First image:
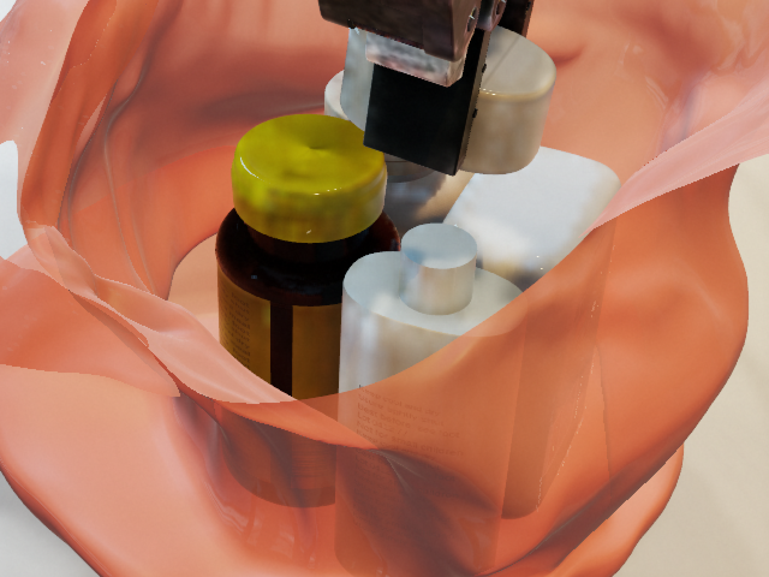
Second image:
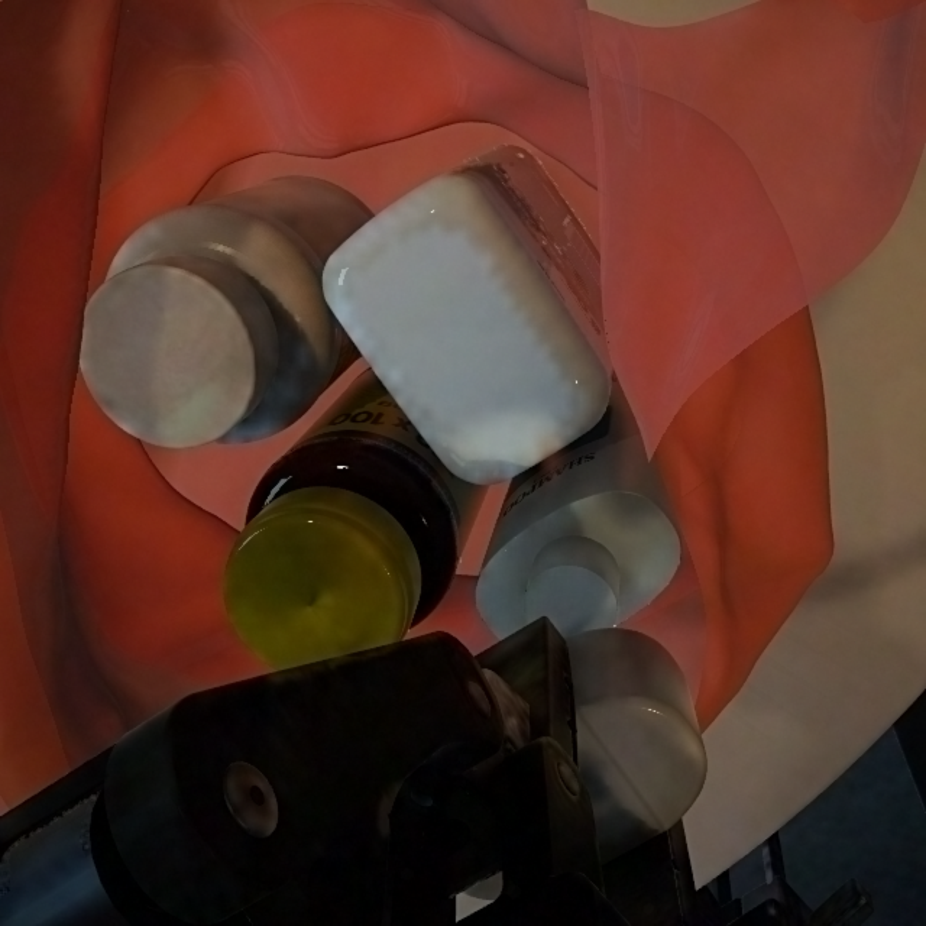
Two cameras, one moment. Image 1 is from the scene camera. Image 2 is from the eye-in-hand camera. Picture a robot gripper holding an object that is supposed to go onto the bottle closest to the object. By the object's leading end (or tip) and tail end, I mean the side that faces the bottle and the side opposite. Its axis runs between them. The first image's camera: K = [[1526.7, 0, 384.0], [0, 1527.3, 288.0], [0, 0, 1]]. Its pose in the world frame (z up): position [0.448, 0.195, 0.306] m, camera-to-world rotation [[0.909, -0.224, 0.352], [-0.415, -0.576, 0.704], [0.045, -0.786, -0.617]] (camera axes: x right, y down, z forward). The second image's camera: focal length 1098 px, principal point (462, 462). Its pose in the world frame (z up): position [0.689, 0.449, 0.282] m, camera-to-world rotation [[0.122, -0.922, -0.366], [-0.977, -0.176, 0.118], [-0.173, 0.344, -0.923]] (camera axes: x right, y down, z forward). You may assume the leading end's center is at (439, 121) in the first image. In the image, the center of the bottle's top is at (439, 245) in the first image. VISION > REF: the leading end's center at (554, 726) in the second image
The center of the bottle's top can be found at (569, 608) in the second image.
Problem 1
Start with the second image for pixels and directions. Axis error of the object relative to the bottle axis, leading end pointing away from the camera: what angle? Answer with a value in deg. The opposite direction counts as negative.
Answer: 2

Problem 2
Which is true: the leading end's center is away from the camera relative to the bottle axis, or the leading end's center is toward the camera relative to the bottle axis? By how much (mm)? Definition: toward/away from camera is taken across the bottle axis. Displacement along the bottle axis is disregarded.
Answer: 3.1 mm away

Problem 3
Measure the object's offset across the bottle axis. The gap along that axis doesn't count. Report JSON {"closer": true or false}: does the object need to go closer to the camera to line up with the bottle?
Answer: {"closer": true}
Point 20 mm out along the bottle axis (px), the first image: (445, 174)
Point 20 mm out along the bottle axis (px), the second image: (560, 661)
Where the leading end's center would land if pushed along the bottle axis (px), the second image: (572, 623)
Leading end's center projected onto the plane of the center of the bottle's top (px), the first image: (429, 250)
